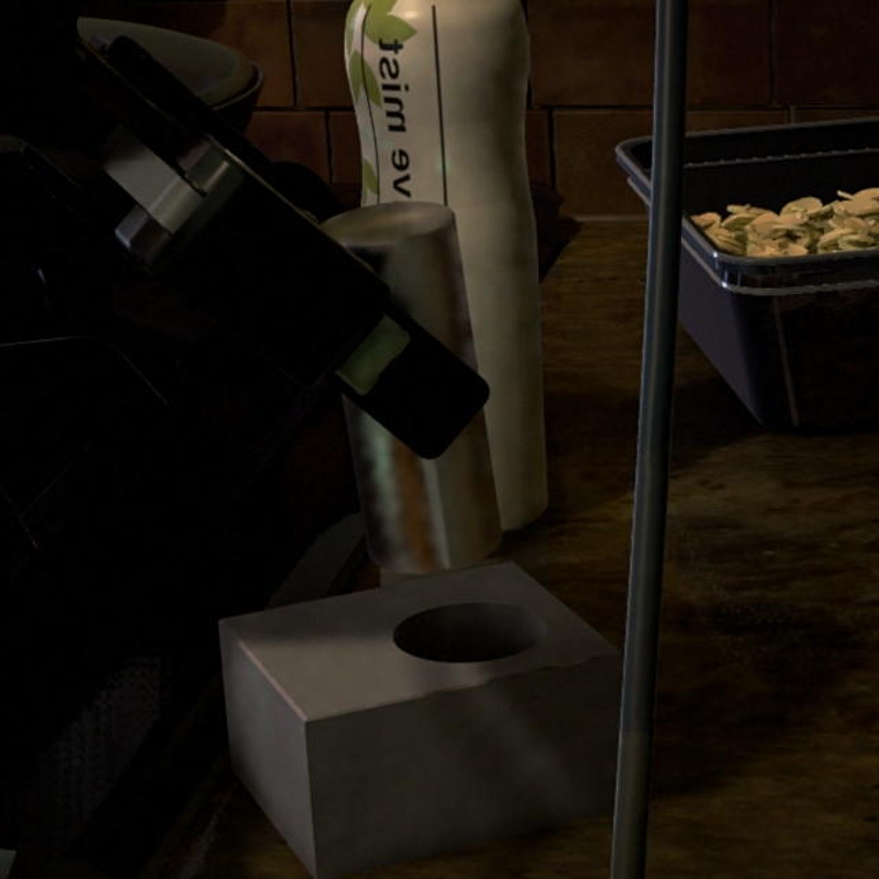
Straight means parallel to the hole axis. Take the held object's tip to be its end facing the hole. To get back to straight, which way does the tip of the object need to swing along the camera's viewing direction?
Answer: Toward the camera
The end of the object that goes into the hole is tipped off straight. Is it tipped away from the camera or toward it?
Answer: away
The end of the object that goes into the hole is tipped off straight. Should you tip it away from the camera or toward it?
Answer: toward
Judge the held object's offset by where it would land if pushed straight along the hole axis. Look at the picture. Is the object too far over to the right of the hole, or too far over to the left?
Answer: left
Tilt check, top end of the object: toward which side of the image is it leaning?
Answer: Left
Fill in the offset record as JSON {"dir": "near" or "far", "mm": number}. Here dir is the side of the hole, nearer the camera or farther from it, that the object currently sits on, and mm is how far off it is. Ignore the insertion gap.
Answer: {"dir": "far", "mm": 2.1}
